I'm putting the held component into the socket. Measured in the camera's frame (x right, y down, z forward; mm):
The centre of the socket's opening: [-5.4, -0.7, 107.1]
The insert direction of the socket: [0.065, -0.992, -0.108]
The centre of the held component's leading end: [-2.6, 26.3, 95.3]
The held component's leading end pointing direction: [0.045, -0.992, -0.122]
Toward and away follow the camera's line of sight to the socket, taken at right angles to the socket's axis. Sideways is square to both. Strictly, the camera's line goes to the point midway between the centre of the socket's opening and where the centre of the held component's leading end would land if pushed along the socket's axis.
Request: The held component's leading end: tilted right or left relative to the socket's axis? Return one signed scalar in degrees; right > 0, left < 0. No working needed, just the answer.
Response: -1

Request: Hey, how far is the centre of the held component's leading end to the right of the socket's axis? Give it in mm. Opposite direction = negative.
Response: 4.1

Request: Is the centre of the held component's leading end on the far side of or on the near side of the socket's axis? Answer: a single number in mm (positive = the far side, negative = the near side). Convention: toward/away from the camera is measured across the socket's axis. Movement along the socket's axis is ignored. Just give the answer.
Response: -14.7

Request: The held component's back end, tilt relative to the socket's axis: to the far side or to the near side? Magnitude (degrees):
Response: far side, 1 deg
